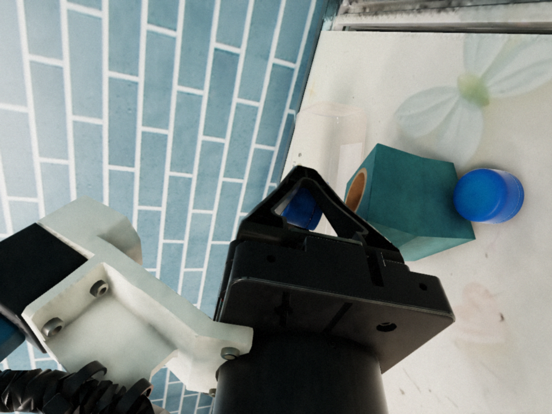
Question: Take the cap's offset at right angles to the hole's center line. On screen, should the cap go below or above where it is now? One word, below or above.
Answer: above
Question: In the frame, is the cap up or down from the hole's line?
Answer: It's down from the line in the frame.
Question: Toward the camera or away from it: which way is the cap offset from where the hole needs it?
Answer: Toward
